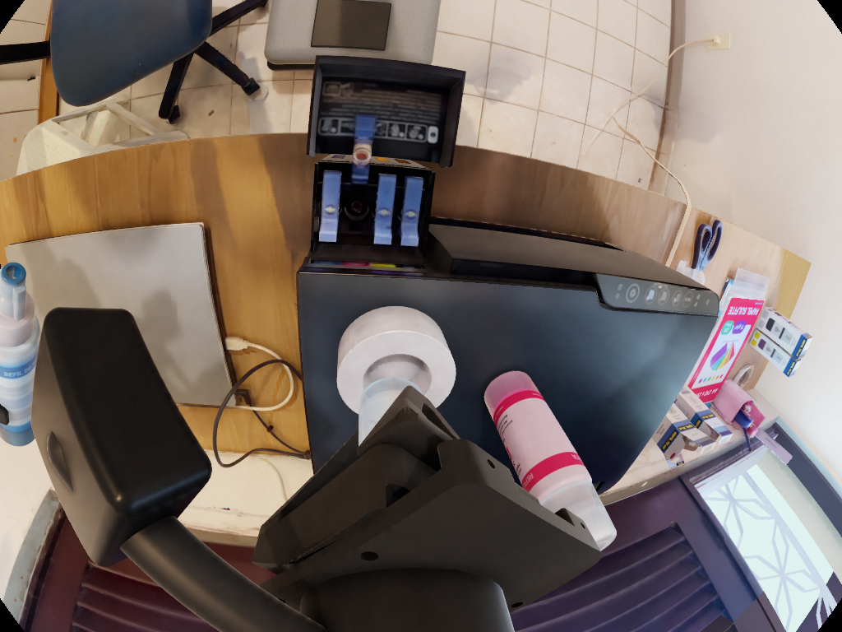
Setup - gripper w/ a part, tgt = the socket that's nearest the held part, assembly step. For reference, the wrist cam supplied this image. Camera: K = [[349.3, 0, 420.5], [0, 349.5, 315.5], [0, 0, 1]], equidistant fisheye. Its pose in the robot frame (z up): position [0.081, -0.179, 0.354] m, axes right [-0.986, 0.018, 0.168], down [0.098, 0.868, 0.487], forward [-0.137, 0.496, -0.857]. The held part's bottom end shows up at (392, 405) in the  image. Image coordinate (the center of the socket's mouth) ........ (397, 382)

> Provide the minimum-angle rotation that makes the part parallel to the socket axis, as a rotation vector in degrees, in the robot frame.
[-10, -3, 0]

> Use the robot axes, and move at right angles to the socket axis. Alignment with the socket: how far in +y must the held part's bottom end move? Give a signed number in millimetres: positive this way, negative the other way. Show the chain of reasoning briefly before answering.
Move right ≈ 4.7 mm, along [-1.00, -0.06, 0.00]
Move away from the camera ≈ -3.3 mm, along [-0.06, 1.00, 0.00]
y: 4.7 × -0.06 + -3.3 × 1.0 = -3.6 mm
=> -3.6

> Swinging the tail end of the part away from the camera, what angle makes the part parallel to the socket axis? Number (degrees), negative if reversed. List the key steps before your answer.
Leading end at (392, 405)
10 mm back along its center line: (393, 416)
If it were straight, that would be at (394, 419)
The difference has a component of 2.3 px toward the camera
At about 1.36 px/mm, that's 2.3 / 1.36 = 1.7 mm
Its tail end leans asin(1.7 / 10) = 10° that way, so its leading end points away from the camera
=> 10

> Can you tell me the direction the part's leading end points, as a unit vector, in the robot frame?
[-0.06, 0.17, -0.98]

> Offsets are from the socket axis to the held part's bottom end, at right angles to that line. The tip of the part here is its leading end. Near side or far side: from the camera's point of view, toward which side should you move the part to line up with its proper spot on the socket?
Near side

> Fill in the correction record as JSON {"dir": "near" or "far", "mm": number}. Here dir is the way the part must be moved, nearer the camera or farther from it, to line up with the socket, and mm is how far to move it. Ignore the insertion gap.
{"dir": "near", "mm": 3.3}

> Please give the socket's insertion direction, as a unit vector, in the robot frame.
[0.00, 0.00, -1.00]

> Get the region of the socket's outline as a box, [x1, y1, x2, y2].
[362, 354, 431, 407]

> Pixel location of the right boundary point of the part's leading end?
(425, 401)

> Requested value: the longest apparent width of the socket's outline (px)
69 px

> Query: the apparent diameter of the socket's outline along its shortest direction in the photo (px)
52 px

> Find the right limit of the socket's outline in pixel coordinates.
(431, 376)

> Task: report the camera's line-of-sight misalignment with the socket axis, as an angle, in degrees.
41 degrees

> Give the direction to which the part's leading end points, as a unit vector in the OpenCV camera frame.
[-0.11, -0.34, 0.94]

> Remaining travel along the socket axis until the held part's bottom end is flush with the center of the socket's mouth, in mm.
14.6 mm

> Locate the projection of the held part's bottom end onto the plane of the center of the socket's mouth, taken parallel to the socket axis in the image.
(389, 387)

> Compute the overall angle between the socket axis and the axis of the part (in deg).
10 degrees

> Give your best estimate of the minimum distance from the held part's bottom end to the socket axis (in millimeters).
5.7 mm
